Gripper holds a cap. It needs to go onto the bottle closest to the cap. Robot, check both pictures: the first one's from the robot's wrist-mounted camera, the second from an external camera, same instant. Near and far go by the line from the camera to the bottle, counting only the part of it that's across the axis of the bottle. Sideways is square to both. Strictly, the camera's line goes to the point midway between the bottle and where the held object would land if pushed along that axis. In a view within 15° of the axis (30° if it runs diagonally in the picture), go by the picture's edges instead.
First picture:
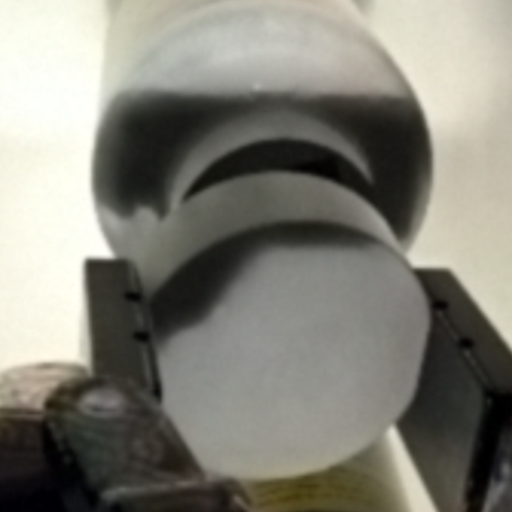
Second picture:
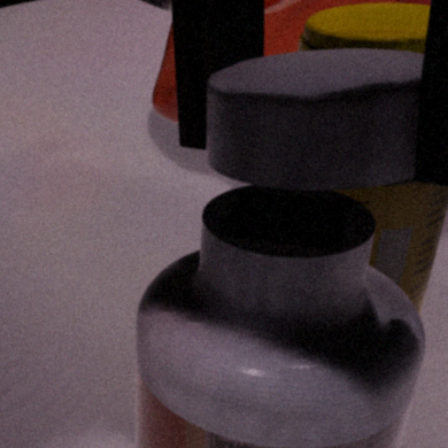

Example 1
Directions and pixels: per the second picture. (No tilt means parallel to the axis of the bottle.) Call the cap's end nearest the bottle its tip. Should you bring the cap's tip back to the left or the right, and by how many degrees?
The left, 3.6°

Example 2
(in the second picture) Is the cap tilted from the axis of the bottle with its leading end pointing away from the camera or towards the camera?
Towards

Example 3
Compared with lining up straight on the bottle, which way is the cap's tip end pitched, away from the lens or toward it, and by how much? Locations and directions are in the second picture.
Toward the lens, 4.4°

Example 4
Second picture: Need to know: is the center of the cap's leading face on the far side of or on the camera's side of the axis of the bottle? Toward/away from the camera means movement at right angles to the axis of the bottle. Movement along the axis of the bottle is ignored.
Far side
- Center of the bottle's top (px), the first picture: (279, 239)
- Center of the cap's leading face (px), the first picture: (265, 303)
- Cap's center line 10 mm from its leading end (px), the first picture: (278, 341)
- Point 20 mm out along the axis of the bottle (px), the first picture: (294, 302)
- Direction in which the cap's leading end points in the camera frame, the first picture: [-0.03, -0.33, 0.94]
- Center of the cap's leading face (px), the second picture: (318, 152)
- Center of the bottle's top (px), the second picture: (286, 217)
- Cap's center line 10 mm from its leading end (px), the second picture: (322, 97)
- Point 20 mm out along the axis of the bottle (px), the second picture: (299, 114)
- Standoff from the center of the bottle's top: 11.9 mm
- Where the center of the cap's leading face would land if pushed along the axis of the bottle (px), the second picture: (309, 211)
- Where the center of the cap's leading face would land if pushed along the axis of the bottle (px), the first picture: (258, 265)

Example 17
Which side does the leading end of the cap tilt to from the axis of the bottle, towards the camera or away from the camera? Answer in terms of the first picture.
Towards

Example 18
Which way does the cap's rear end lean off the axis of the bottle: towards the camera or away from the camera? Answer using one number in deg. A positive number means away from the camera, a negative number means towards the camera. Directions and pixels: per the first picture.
+4.1
